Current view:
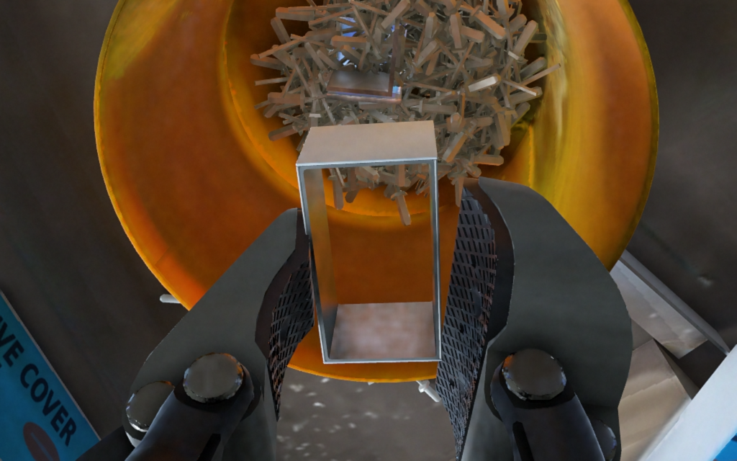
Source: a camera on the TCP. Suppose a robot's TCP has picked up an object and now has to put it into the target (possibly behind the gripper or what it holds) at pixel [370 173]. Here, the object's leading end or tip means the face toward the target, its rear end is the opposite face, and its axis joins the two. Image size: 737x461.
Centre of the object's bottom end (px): (379, 222)
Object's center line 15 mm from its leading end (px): (376, 257)
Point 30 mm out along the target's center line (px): (360, 243)
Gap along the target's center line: 1 mm
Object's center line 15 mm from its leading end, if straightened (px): (375, 257)
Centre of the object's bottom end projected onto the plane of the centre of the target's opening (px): (379, 219)

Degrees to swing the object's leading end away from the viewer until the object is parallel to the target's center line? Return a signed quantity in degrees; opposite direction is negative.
-1

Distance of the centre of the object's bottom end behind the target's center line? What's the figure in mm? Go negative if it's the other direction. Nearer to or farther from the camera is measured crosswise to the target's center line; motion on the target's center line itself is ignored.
+11

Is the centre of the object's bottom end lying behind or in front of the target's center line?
Behind

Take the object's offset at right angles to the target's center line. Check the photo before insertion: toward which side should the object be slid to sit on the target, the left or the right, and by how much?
The left, 3 mm

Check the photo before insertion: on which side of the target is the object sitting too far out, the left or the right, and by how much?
The right, 3 mm

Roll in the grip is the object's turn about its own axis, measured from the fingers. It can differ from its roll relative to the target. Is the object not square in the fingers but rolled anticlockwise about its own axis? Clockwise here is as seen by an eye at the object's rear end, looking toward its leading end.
Yes
